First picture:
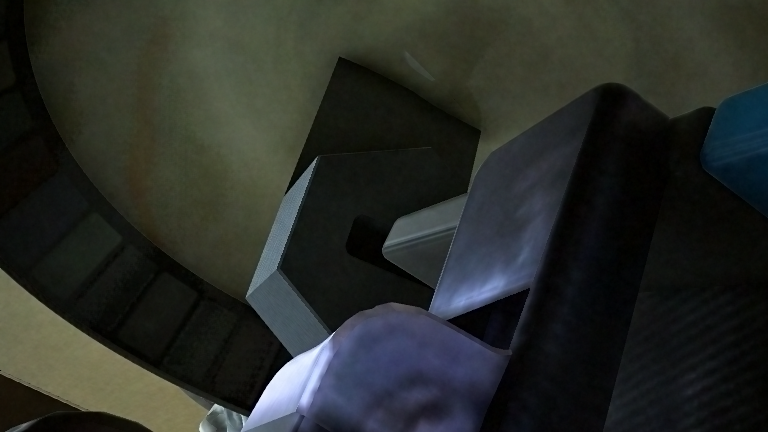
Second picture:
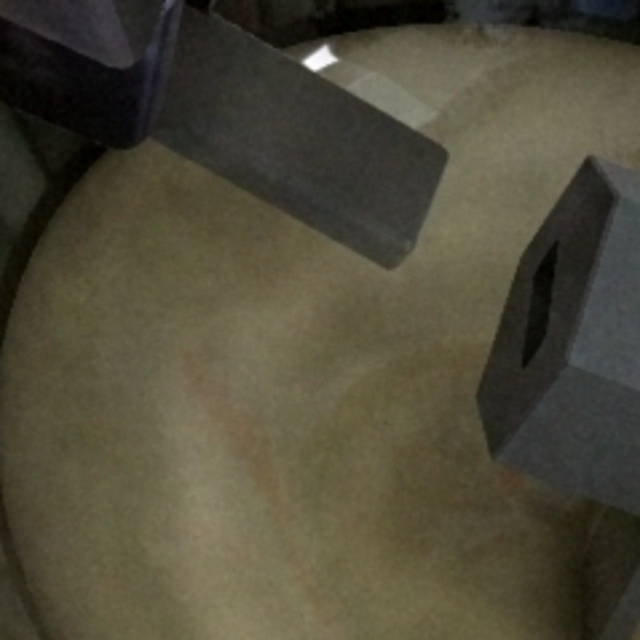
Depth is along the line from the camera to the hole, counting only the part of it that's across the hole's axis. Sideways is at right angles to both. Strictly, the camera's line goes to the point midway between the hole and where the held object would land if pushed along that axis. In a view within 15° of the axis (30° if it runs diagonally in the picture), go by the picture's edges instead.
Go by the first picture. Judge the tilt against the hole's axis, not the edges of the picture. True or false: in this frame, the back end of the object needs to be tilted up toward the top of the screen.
True
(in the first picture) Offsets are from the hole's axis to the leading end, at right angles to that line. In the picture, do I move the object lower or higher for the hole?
Move it higher in the picture.
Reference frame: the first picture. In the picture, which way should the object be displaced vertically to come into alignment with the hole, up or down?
Up
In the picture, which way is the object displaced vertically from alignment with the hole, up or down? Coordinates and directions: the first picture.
Down
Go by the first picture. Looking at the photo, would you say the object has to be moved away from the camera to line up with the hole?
Yes
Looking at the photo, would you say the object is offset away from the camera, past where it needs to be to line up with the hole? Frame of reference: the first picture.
No
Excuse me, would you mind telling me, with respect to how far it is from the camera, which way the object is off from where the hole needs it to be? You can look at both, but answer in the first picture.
Too near the camera
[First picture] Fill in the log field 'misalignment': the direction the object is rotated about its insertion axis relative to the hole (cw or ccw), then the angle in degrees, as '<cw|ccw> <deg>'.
cw 7
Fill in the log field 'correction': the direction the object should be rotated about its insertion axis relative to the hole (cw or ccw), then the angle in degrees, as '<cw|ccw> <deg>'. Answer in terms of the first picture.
ccw 7
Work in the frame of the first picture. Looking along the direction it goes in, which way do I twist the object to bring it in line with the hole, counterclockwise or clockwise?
Twist it 7° counterclockwise.
